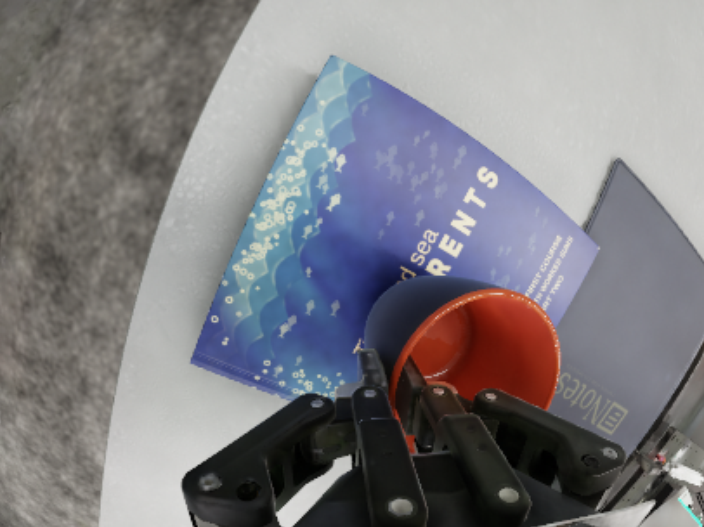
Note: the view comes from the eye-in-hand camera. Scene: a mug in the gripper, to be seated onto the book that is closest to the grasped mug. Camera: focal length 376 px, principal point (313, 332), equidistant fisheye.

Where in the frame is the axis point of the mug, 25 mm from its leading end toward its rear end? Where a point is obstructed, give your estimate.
(433, 345)
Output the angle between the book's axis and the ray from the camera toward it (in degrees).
28
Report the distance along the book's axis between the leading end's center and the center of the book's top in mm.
9.9 mm
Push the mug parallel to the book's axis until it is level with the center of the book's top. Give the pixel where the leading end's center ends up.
(413, 326)
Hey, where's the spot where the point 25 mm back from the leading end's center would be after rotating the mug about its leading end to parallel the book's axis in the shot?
(432, 350)
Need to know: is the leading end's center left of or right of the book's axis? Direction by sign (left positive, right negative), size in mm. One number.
4.3
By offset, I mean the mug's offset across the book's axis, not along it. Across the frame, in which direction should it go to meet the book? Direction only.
right
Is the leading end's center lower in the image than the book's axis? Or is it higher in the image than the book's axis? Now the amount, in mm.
19.9 mm lower
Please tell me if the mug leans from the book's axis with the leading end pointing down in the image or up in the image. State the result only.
down
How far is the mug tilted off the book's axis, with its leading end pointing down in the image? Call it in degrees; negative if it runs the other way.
7
